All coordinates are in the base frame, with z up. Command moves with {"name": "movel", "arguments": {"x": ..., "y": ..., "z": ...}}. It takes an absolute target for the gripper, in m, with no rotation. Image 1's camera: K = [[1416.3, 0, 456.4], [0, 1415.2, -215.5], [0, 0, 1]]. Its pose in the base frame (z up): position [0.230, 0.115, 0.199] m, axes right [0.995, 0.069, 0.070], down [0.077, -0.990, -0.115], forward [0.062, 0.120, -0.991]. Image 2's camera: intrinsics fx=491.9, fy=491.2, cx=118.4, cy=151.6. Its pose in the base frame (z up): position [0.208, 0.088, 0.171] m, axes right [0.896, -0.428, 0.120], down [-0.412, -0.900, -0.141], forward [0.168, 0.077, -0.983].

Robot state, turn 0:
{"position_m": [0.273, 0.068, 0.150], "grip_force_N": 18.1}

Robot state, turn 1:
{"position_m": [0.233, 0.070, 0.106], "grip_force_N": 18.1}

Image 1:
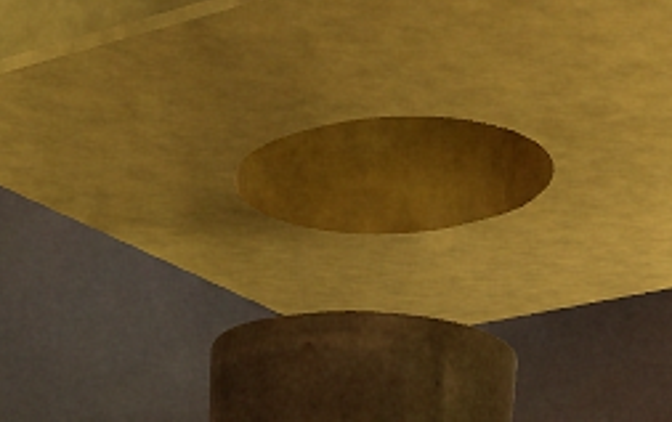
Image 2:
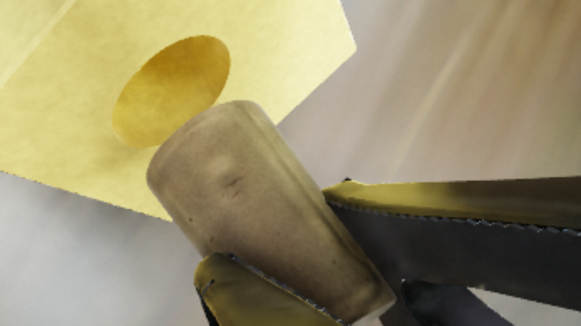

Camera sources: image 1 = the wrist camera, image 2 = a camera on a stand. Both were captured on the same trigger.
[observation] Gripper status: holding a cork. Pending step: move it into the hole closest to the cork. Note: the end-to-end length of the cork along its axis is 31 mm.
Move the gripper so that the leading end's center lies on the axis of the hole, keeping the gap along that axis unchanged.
{"name": "movel", "arguments": {"x": 0.235, "y": 0.070, "z": 0.105}}
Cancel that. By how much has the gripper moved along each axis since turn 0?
[-0.040, 0.002, -0.044]
